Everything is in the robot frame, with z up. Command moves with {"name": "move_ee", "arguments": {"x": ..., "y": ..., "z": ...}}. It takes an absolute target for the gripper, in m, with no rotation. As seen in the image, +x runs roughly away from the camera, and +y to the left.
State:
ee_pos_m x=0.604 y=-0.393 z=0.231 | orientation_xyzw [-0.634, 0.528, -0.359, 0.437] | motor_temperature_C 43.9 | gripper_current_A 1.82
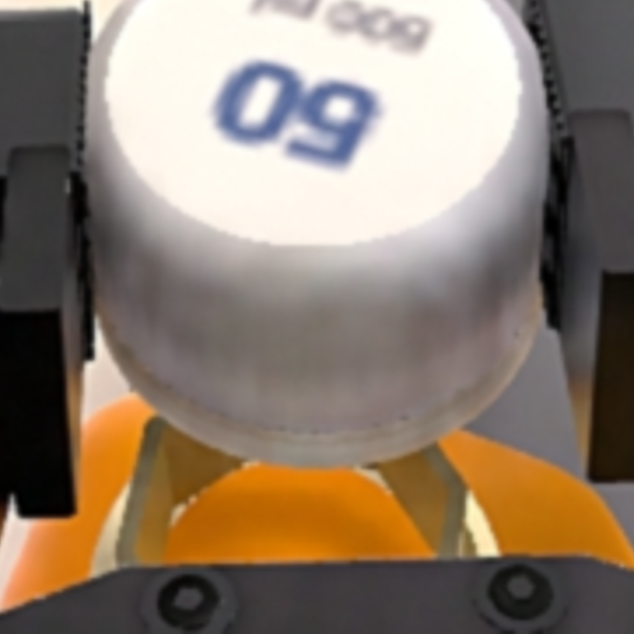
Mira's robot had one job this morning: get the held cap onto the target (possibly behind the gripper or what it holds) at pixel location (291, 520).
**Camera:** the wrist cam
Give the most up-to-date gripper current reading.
1.82 A
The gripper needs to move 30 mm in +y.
{"name": "move_ee", "arguments": {"x": 0.604, "y": -0.363, "z": 0.231}}
